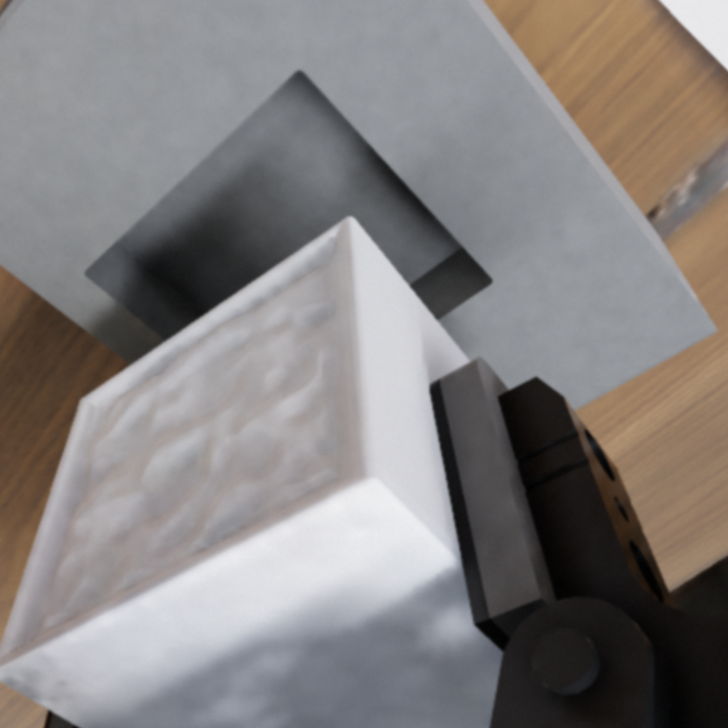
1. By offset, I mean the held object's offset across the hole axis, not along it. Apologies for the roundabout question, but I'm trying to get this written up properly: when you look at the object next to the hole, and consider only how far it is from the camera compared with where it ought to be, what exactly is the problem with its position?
It's too far from the camera
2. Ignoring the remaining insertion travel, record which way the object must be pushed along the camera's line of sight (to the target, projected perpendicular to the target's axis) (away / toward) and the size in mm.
Toward, 7.2 mm
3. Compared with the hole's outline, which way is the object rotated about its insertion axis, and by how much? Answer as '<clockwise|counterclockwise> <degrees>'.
clockwise 5
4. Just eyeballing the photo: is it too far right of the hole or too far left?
It's too far right.
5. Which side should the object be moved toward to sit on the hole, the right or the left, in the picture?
left
